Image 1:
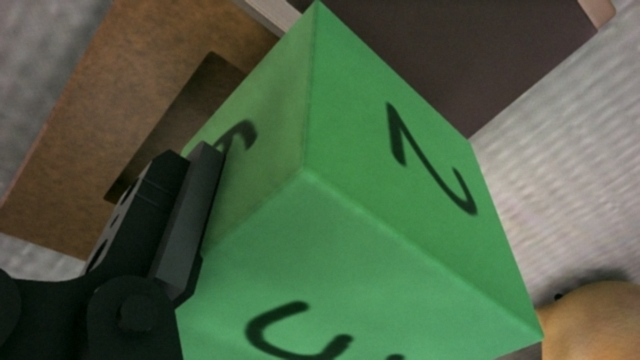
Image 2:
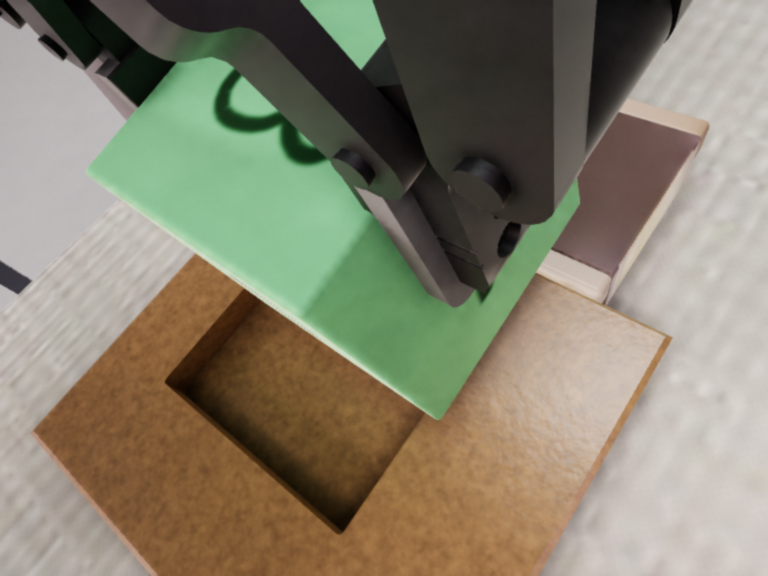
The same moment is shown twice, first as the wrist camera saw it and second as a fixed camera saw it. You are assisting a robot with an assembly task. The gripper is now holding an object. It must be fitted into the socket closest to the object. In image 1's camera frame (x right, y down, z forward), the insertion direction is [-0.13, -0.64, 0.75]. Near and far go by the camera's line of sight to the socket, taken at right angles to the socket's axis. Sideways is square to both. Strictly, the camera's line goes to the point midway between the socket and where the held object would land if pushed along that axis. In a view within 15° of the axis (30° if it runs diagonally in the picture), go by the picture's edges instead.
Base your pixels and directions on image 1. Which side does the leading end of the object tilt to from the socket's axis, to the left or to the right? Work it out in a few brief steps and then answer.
Leading end at [324, 145]
50 mm back along its center line: [321, 275]
If it were straight, that would be at [354, 270]
The difference has a component of 32.9 px to the left
At about 4.26 px/mm, that's 32.9 / 4.26 = 7.7 mm
Its back end leans asin(7.7 / 50) = 9° that way, so its leading end points to the right
=> right
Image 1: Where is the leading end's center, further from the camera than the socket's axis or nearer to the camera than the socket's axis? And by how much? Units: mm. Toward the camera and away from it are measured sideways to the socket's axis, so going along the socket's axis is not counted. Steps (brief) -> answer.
Image 1: leading end at [324, 145], socket at [242, 180]
Image 2: leading end at [410, 257], socket at [323, 346]
Let g be the gap along the axis, d the offset away from image 1's camera, and s the offset to the right in image 1
s ≈ 28.7 mm
In image 1 it looks -11.6 mm out along the axis: 0.65 g + 0.76 d - 0.11 s = -11.6
In image 2 it looks 3.2 mm out along the axis: 0.5 g - 0.72 d - 0.48 s = 3.2
Solving: g = 8.0 mm, d = -18.0 mm
=> nearer, 18.0 mm
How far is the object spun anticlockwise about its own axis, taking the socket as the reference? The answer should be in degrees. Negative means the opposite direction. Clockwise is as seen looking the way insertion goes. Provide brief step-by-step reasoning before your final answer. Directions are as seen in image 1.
Across its leading end, its midline runs from [240, 82] to [393, 196]
Matched to the socket, that would run from [239, 83] to [394, 195]
So it's rolled about 1° clockwise
=> -1
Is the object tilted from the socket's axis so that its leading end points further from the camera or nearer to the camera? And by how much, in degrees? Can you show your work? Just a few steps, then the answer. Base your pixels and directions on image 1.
If it were straight, the object would be seen about 37° from end-on
It's seen about 37° from end-on
Its back end leans 37 - 37 = 0°
=> 0°
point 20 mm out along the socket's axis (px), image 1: [242, 221]
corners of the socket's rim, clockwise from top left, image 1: [210, 49], [378, 163], [263, 266], [101, 199]
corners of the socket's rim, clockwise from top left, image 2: [311, 210], [497, 307], [339, 536], [163, 381]
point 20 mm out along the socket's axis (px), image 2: [297, 315]
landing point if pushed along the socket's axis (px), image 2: [415, 271]
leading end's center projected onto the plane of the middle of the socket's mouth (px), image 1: [321, 131]
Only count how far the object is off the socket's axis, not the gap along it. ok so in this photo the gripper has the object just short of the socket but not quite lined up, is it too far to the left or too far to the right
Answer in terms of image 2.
too far to the right
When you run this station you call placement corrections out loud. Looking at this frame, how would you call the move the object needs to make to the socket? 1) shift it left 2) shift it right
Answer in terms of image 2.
1
